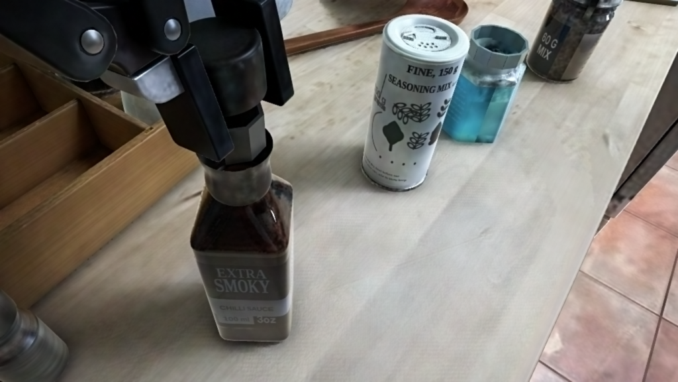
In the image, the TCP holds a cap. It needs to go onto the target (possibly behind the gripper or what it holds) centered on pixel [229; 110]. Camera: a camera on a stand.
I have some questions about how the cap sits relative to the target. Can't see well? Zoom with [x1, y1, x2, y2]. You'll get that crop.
[120, 0, 290, 170]
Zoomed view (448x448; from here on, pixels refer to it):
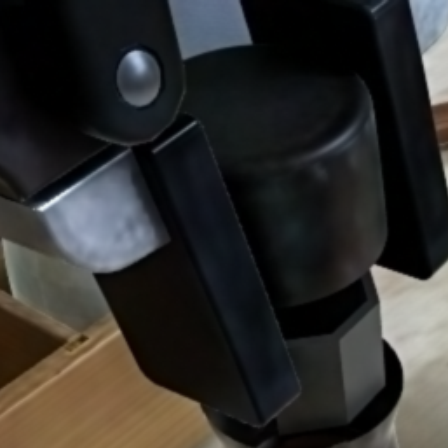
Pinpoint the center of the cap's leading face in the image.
(279, 237)
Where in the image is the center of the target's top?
(289, 290)
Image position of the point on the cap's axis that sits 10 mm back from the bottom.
(262, 167)
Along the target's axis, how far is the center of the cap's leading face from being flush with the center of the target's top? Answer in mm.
3.4 mm
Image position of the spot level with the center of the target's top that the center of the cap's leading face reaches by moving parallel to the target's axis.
(282, 259)
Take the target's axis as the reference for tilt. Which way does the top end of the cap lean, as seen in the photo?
Left
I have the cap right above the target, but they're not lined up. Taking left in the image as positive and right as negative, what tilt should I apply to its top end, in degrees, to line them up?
-5°
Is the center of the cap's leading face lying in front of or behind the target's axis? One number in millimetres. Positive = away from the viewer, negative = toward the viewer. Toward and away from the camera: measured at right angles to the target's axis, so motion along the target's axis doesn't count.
+6.2
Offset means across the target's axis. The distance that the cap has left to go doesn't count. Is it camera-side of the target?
No.
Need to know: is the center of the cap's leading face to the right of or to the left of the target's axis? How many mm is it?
Left, 0.3 mm
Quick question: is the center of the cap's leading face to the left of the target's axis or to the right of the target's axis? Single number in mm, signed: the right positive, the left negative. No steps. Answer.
-0.3
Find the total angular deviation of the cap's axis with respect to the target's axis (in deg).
5°
